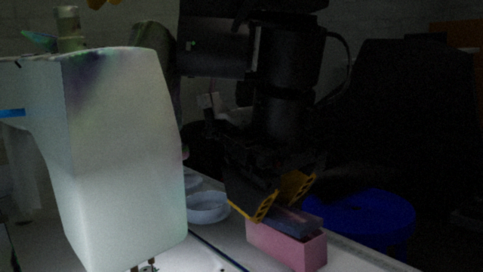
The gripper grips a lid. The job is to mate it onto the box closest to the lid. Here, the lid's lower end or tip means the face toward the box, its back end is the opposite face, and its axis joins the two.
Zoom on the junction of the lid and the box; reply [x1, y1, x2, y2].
[210, 112, 370, 272]
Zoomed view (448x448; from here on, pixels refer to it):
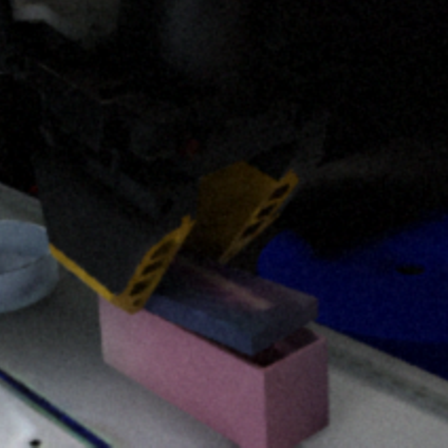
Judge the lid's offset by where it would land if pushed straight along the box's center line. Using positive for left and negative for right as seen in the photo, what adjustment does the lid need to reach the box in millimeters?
-7 mm
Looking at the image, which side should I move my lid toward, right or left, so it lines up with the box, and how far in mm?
Right, 7 mm
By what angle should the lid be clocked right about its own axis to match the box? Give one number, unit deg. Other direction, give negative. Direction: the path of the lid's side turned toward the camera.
-4
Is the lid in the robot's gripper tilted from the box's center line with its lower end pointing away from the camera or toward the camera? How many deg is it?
1° toward
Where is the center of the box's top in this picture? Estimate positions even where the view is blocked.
(204, 309)
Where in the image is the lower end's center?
(185, 295)
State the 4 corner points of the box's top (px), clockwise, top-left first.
(95, 284), (157, 258), (330, 338), (263, 373)
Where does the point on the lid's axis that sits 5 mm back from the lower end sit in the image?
(185, 283)
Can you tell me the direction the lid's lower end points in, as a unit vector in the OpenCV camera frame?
[0.08, 0.97, 0.24]
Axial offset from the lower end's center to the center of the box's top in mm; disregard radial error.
6 mm
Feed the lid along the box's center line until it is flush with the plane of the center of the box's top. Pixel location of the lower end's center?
(186, 309)
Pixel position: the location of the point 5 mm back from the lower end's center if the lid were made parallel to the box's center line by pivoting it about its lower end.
(185, 283)
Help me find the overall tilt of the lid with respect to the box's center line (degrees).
1
